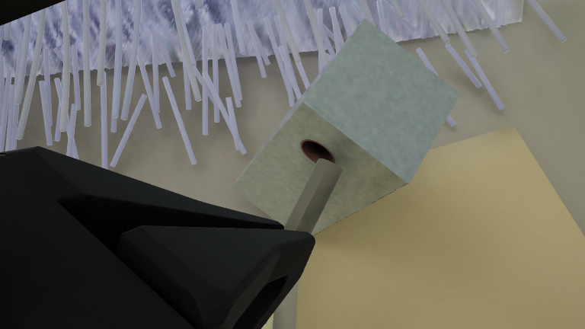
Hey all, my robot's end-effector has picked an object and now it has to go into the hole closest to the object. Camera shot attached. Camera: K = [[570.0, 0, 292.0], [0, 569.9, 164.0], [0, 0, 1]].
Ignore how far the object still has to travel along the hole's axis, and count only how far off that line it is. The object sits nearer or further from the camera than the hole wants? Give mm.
Nearer, 4.7 mm.

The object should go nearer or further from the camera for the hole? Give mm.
Further, 4.7 mm.

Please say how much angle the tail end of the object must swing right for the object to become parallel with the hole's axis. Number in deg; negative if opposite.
-7

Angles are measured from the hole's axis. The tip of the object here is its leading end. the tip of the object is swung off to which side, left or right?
left

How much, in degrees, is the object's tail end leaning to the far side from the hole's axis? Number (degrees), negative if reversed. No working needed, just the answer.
16

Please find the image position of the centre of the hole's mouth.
[317, 153]

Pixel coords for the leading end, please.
[331, 164]

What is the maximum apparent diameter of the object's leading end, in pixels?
27 px

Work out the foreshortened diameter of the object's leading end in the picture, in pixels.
5 px

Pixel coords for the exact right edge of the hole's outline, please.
[332, 163]

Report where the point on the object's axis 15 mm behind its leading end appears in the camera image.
[308, 209]

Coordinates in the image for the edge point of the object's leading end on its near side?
[333, 162]

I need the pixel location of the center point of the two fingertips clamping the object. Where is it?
[289, 248]

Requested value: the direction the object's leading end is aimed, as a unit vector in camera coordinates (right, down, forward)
[0.45, -0.87, 0.17]

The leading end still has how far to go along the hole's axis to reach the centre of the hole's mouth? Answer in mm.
3.1 mm

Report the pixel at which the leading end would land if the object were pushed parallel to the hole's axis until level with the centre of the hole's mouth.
[336, 156]
